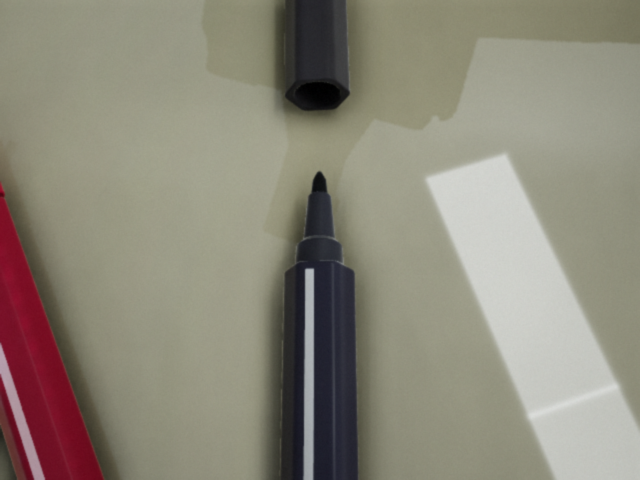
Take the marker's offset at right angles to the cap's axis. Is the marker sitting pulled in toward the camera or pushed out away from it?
Pulled in toward the camera, 2 mm.
